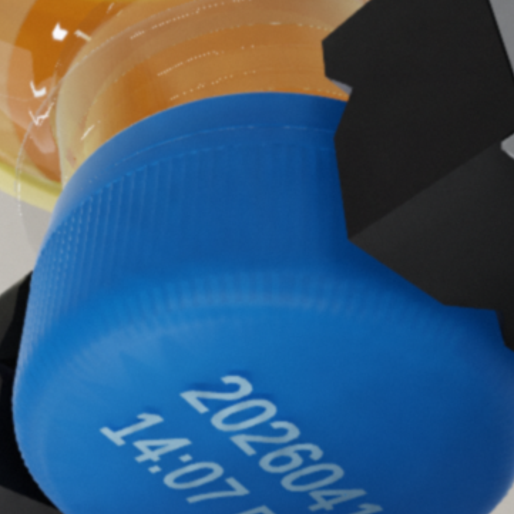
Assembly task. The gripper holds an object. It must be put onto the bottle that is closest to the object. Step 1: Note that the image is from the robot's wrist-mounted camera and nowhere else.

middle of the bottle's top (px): (258, 216)
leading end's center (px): (268, 264)
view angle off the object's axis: 46.5 deg
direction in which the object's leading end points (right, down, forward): [0.06, -0.62, 0.78]
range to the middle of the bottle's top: 6.9 cm
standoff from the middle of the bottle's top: 4.4 mm
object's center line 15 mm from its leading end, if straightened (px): (327, 483)
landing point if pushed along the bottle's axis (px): (254, 214)

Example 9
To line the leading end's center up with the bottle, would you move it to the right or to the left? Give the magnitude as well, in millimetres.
right, 0.2 mm

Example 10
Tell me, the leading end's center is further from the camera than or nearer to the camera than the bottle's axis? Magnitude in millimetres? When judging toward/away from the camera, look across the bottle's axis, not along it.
nearer, 0.3 mm

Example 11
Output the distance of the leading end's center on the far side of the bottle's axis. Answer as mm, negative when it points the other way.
-0.3

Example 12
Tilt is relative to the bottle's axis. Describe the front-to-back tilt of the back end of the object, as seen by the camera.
Leaning toward the camera

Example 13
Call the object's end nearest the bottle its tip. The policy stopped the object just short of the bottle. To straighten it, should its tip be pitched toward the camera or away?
Its tip should be pitched toward the camera.

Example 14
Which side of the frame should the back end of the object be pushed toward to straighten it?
Right
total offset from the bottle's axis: 0.4 mm
